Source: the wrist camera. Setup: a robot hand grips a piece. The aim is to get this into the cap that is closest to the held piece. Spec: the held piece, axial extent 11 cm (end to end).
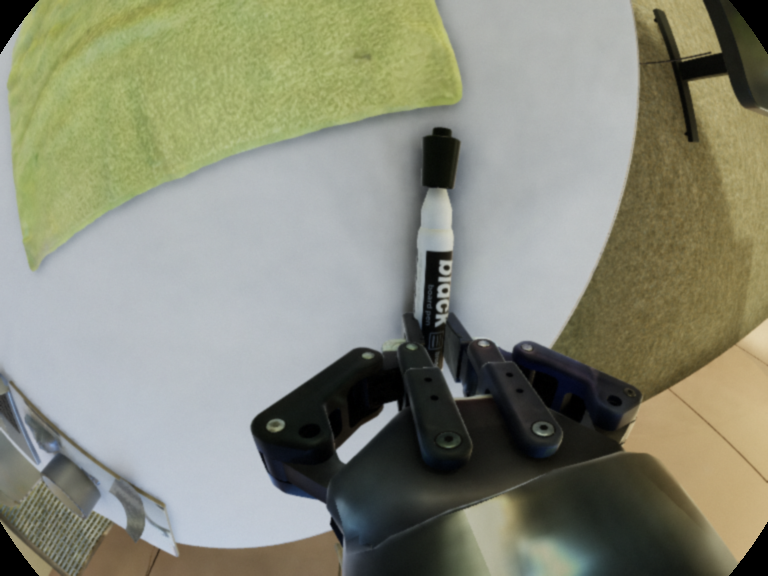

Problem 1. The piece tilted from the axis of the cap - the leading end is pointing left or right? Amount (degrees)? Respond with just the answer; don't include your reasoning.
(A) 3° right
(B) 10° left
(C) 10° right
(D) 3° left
D

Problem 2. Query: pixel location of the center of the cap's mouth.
[437, 186]

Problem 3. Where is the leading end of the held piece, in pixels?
[437, 188]

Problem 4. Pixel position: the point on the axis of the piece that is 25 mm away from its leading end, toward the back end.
[435, 240]

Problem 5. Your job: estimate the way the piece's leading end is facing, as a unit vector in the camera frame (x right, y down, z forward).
[0.02, -0.95, -0.30]

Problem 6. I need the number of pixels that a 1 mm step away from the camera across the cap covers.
0.1

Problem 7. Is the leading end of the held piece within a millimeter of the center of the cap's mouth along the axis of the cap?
yes

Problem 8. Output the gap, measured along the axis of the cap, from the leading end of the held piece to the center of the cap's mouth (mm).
0.8

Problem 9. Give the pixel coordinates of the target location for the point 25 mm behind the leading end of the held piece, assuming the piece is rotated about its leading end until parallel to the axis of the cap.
[432, 240]

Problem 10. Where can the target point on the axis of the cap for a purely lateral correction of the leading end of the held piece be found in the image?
[437, 188]

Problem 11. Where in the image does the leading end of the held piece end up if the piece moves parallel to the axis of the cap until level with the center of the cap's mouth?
[437, 186]
